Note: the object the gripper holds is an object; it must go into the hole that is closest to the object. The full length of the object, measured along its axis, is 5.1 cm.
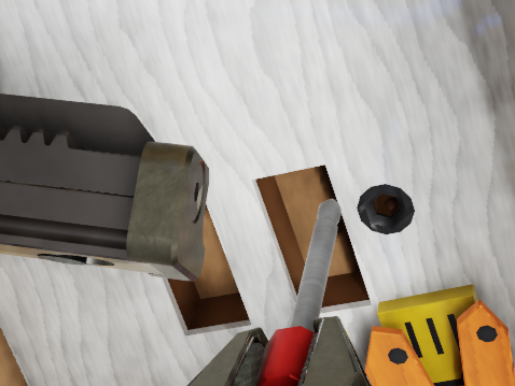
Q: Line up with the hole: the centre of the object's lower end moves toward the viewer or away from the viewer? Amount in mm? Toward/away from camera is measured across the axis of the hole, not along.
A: 1 mm away
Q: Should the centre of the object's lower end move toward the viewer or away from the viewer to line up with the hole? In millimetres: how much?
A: 1 mm away
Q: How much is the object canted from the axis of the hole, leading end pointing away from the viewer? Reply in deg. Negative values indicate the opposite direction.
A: -4
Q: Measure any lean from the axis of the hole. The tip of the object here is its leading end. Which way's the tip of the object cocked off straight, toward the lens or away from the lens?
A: Toward
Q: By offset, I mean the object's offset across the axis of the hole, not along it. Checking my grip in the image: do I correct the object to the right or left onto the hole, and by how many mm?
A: Right, 10 mm
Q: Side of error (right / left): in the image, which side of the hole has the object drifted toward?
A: Left
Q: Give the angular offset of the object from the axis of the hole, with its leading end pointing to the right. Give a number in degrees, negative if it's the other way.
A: -1
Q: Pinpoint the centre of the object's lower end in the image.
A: (331, 201)
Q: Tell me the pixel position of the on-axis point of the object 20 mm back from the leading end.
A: (316, 268)
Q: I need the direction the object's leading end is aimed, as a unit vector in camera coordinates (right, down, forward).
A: [0.18, -0.46, 0.87]
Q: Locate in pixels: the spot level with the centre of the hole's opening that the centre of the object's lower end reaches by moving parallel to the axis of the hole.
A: (333, 194)
